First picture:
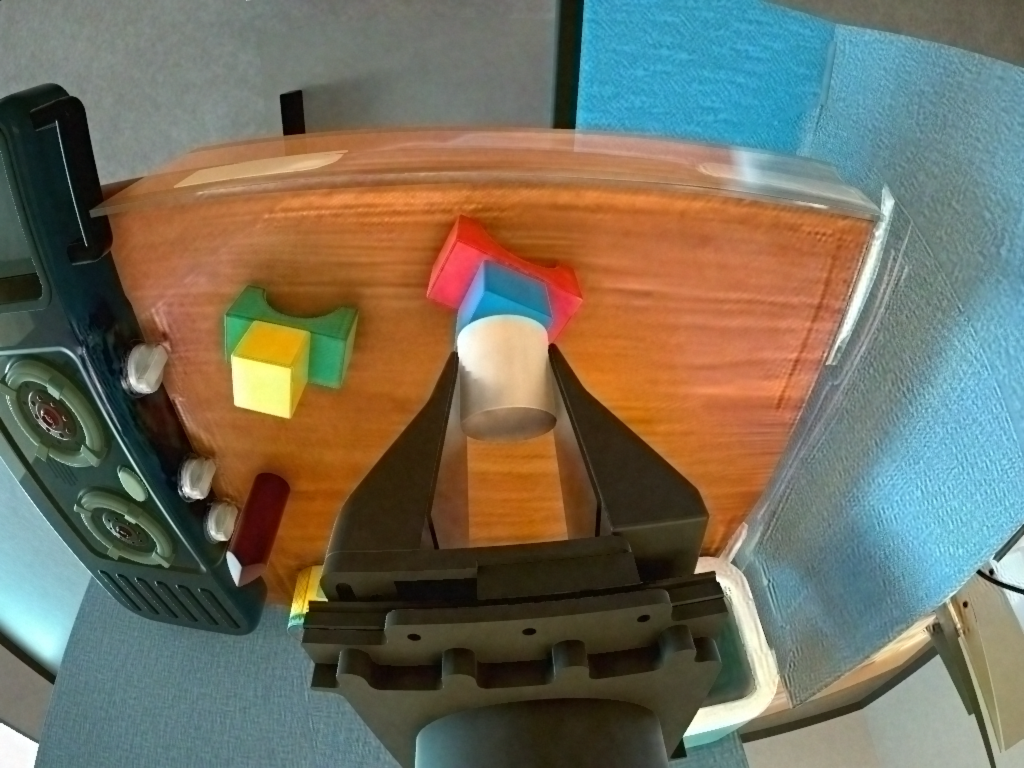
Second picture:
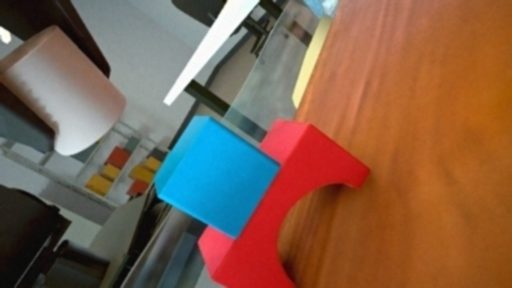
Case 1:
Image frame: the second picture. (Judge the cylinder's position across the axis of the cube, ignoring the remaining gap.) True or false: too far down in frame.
True

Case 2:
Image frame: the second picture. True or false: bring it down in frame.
False

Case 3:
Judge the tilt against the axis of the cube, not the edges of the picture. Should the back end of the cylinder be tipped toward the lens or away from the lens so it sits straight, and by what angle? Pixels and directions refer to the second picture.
Away from the lens, 24°

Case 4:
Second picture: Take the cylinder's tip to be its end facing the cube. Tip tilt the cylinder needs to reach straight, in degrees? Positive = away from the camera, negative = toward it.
-24°

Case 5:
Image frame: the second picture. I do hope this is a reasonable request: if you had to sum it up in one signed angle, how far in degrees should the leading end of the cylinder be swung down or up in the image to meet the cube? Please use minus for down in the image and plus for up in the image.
+12°

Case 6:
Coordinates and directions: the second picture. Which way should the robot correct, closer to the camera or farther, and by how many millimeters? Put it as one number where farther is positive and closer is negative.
-14.7 mm

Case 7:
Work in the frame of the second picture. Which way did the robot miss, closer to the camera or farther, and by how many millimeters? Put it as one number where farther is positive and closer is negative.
+14.7 mm
